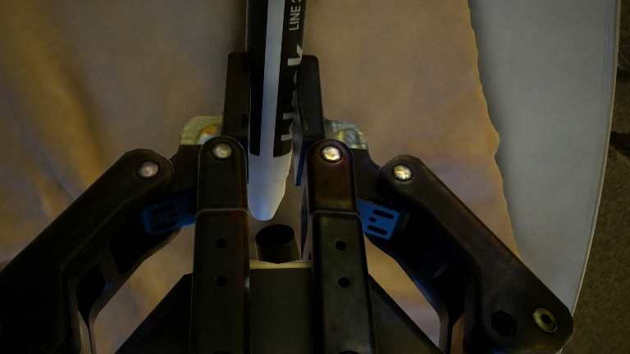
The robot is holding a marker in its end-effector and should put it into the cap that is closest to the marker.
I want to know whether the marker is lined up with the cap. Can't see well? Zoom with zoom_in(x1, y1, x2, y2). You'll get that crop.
zoom_in(130, 100, 330, 300)
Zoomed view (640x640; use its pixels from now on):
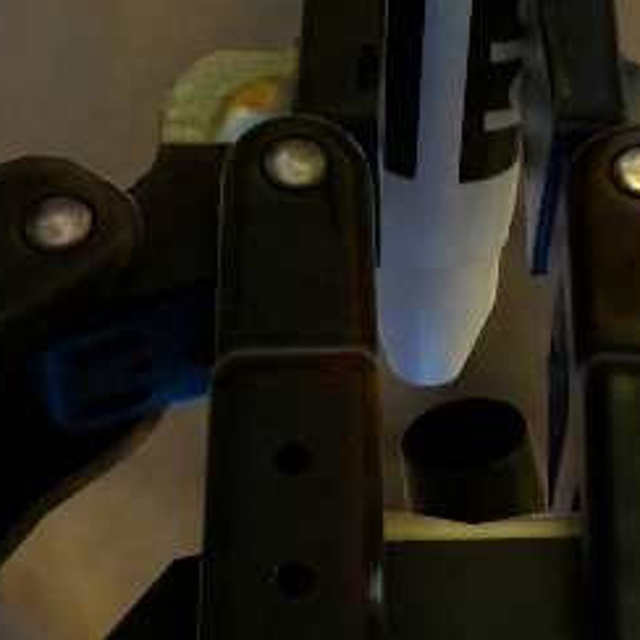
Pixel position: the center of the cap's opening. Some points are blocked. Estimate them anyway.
(464, 434)
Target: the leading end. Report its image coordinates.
(425, 364)
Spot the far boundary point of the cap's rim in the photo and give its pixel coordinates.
(457, 400)
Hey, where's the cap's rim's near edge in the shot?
(472, 470)
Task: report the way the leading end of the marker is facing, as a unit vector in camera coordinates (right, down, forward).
[-0.11, 0.85, 0.52]
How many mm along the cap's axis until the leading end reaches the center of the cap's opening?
14.7 mm
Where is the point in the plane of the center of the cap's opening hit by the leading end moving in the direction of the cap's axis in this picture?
(447, 466)
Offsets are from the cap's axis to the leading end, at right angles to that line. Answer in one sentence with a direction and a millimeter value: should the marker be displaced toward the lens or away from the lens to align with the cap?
It should be displaced 5.5 mm away from the lens.
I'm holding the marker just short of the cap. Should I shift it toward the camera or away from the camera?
I should shift it away from the camera.
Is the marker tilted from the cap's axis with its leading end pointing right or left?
Left
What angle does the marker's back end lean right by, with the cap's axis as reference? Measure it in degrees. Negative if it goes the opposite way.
13
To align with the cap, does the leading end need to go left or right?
Right
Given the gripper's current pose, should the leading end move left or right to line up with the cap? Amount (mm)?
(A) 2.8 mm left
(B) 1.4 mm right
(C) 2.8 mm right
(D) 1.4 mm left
C
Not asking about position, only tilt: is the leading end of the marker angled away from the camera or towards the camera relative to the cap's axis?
Away
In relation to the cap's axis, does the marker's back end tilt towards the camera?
Yes
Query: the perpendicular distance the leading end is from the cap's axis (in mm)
6.2 mm
